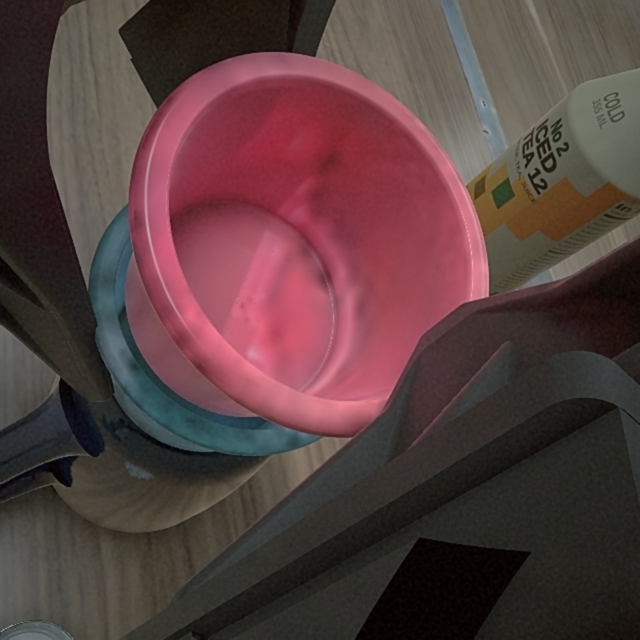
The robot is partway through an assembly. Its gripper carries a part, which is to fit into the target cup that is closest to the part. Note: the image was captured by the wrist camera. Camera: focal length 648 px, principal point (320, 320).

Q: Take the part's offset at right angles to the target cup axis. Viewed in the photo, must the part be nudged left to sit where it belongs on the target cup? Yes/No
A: No
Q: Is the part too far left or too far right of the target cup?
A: left
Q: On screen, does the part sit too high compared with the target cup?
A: No
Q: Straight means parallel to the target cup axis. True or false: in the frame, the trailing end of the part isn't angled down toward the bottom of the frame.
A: False
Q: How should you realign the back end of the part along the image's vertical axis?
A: Tilt it up
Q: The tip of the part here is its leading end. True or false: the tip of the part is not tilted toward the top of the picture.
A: False
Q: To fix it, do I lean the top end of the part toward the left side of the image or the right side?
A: Left side
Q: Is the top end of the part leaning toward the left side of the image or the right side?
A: Right side
